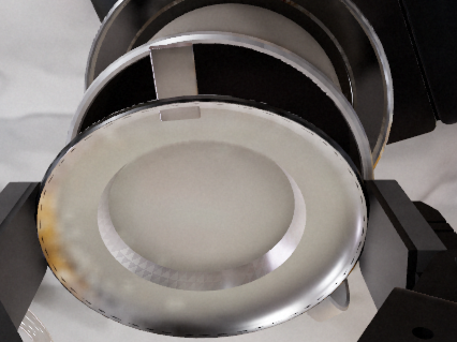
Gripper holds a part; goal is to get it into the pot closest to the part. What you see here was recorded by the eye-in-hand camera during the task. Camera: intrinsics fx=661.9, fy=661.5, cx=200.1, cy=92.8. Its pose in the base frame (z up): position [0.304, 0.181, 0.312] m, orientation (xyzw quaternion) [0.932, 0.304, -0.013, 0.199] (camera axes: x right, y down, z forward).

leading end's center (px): [201, 204]
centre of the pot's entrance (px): [213, 183]
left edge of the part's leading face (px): [105, 190]
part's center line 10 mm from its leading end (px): [201, 236]
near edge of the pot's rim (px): [250, 48]
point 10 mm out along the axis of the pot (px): [208, 205]
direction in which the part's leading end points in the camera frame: [0.01, -0.56, 0.83]
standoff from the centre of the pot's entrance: 0.84 cm
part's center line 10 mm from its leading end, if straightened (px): [194, 228]
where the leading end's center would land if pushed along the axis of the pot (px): [206, 186]
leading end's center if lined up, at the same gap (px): [209, 201]

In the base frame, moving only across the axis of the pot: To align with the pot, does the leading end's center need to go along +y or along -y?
+y

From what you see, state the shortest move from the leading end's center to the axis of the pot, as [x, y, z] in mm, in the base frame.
[1.0, 1.7, 0.0]

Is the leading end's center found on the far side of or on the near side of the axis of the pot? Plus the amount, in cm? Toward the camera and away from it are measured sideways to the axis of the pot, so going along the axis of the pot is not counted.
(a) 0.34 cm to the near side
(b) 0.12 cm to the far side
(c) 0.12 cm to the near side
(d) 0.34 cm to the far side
b

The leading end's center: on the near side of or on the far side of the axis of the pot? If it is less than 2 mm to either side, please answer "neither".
neither

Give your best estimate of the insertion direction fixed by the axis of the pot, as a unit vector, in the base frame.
[0.00, 0.00, -1.00]

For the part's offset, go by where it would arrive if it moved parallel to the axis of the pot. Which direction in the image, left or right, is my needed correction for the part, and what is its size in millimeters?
Right, 1.5 mm

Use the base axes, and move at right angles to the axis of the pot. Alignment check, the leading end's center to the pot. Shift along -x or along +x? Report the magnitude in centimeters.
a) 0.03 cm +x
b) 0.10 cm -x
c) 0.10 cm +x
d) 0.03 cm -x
c

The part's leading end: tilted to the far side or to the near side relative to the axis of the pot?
near side

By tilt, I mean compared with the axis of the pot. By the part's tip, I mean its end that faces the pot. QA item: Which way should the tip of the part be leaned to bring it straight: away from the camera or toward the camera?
The tip should be leaned 11° away from the camera.

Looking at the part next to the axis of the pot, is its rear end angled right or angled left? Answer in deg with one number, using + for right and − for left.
10
